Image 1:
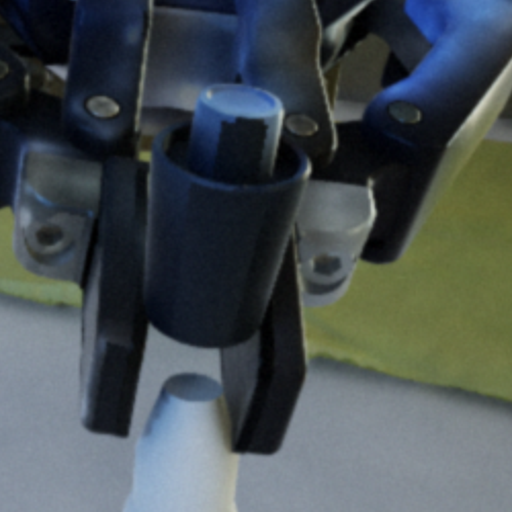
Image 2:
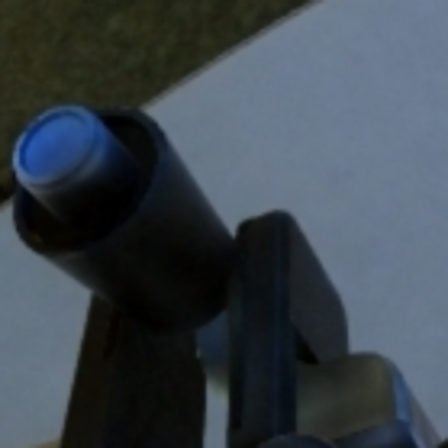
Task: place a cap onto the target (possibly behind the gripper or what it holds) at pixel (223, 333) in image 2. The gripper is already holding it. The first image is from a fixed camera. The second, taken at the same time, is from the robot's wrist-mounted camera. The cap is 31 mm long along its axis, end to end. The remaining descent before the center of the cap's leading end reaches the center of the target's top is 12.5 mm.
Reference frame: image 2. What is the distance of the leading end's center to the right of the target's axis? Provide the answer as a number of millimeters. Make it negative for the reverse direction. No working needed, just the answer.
-0.2
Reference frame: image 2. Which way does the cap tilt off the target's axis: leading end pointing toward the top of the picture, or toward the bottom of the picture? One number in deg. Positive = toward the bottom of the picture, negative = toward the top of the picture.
7.8
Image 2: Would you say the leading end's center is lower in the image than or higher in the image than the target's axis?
higher
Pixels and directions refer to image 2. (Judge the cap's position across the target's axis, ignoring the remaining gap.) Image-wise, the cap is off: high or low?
High
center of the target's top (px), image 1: (193, 387)
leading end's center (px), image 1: (201, 314)
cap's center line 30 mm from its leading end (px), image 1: (240, 103)
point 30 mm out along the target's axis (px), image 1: (212, 180)
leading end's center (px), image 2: (186, 279)
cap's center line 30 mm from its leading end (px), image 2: (55, 146)
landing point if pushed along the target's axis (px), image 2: (222, 312)
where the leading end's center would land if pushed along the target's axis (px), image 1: (193, 398)
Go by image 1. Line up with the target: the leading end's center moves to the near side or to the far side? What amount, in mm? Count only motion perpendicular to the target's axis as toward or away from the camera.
far side, 3.0 mm
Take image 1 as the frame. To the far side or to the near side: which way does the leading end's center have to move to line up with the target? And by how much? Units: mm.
far side, 3.0 mm
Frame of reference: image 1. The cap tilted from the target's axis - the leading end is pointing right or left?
left
